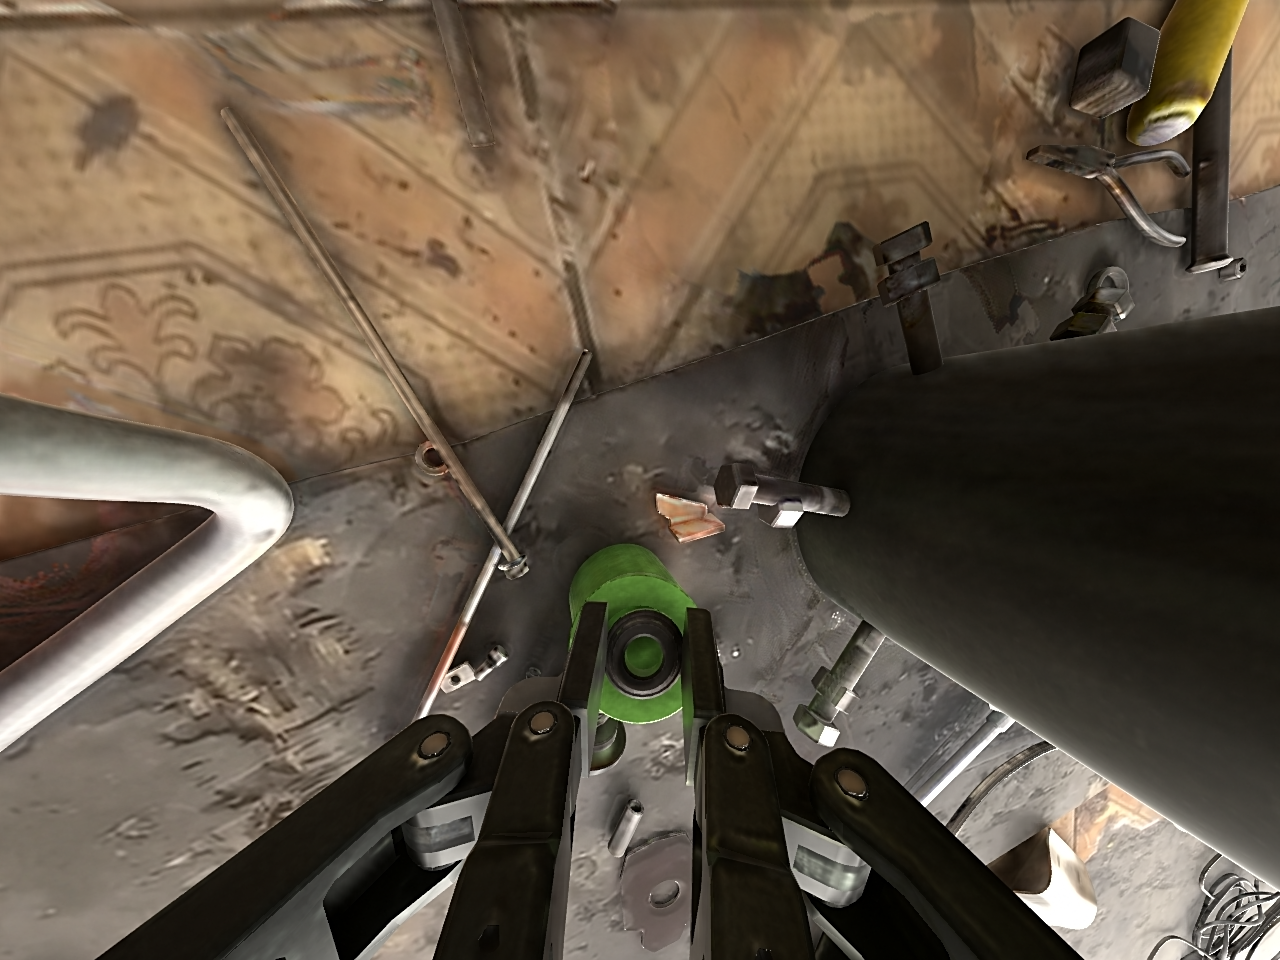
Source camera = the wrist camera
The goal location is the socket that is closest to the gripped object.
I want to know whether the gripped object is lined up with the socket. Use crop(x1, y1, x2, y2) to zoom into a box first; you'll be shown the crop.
crop(560, 540, 730, 710)
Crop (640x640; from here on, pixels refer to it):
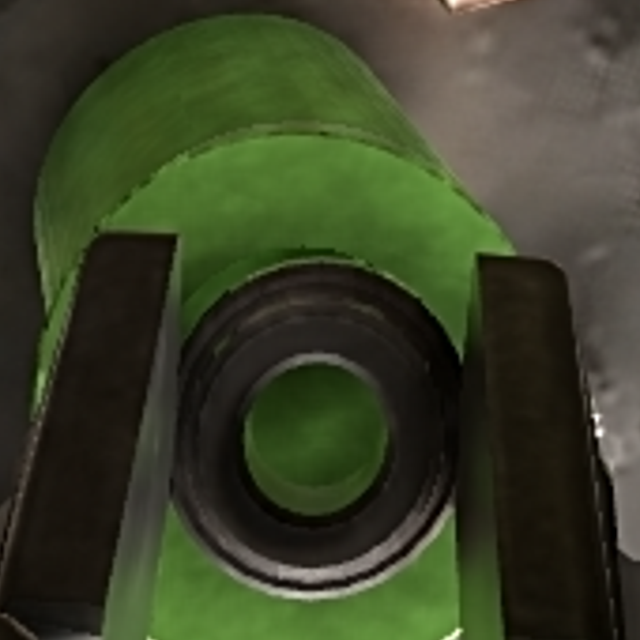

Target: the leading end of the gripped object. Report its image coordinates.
[316, 413]

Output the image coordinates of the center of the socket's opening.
[296, 403]

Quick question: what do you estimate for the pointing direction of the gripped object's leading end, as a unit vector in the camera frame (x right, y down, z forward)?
[0.02, 0.23, 0.97]

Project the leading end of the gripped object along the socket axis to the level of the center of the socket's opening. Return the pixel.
[316, 403]

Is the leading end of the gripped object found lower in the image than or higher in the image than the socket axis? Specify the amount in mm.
0.0 mm
